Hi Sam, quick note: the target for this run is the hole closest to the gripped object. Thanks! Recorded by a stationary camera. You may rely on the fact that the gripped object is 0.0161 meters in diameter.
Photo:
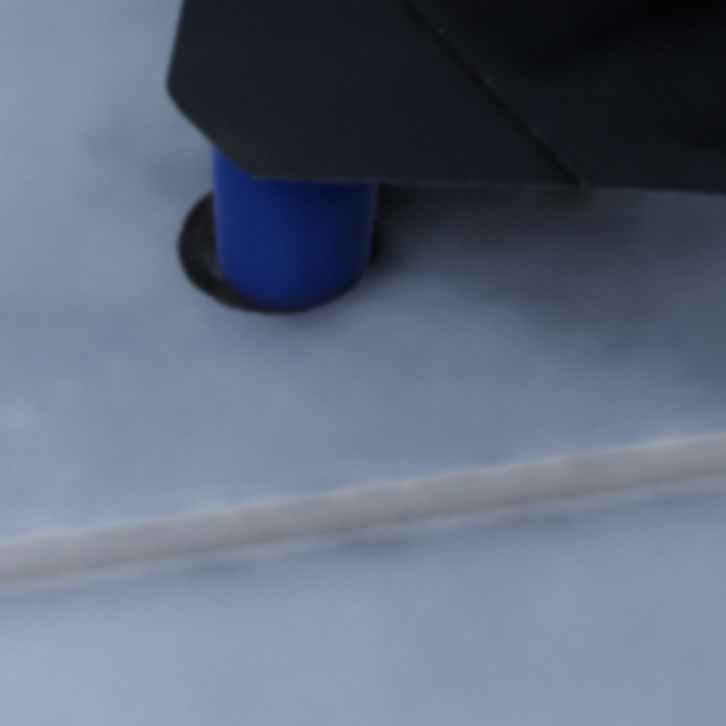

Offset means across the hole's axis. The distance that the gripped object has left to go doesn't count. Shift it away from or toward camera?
Away

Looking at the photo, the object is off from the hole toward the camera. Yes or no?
Yes
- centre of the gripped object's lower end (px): (292, 255)
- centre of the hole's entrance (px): (277, 238)
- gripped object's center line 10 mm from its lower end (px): (294, 185)
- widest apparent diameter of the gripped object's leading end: 152 px
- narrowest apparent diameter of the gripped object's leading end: 110 px
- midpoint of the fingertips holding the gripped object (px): (274, 80)
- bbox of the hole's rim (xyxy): [200, 185, 356, 296]
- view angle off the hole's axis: 45°
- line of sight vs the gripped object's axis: 43°
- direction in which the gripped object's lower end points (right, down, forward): [0.12, 0.56, 0.82]
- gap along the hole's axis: 1 mm
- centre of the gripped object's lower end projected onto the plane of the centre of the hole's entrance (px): (292, 264)
